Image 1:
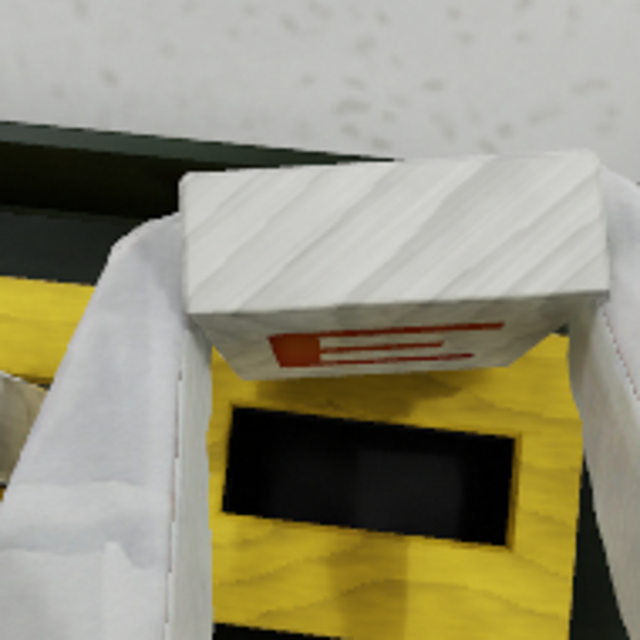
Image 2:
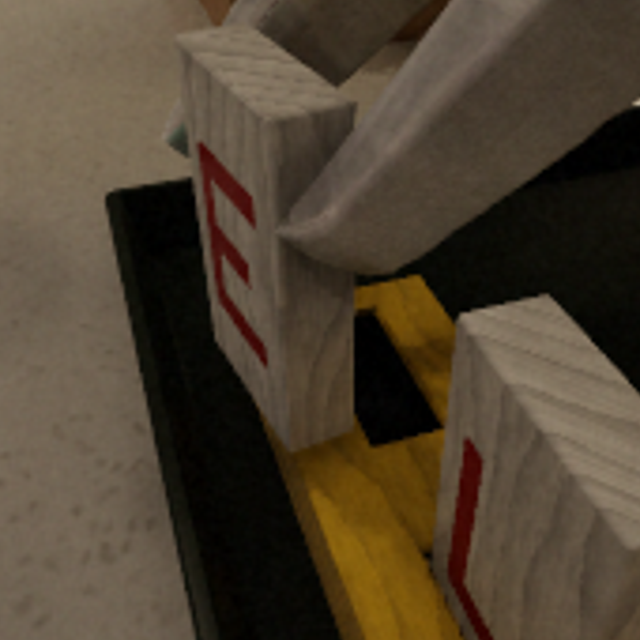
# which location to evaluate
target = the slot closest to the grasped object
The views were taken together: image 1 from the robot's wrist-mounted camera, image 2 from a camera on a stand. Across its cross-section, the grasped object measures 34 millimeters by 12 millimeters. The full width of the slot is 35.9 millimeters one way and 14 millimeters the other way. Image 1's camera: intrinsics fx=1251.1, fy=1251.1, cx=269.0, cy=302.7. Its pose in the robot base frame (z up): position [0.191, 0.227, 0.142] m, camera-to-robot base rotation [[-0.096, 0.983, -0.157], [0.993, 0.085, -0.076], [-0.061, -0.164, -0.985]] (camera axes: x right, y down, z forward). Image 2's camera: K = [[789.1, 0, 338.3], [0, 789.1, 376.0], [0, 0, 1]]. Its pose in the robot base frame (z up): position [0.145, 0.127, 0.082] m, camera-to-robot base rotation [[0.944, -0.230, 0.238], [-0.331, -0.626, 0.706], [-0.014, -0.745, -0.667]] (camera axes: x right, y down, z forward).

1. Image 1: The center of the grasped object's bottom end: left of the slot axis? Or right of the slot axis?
right
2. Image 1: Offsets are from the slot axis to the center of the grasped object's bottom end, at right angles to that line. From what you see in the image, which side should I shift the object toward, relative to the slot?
The left
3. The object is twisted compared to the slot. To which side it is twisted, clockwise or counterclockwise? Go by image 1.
Counterclockwise
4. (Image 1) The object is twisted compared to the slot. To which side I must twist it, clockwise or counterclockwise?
Clockwise
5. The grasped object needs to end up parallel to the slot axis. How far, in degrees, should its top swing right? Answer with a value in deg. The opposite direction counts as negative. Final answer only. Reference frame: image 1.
-0.5
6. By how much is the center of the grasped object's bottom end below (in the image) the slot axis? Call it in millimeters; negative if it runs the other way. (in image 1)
-18.2
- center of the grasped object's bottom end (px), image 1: [371, 326]
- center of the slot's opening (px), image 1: [367, 474]
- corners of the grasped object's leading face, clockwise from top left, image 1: [233, 286], [506, 270], [513, 366], [237, 381]
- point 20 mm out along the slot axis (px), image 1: [370, 469]
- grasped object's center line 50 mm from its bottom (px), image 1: [389, 246]
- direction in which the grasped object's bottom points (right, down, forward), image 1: [0.05, 0.15, 0.99]
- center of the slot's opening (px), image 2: [373, 369]
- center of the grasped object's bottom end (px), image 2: [280, 383]
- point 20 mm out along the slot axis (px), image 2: [375, 281]
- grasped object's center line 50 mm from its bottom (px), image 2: [259, 107]
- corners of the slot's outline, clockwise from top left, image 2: [308, 320], [376, 306], [449, 426], [370, 446]
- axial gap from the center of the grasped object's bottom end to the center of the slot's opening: 3.1 mm
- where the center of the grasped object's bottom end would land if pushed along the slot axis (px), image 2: [281, 396]
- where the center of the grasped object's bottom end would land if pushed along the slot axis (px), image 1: [371, 329]
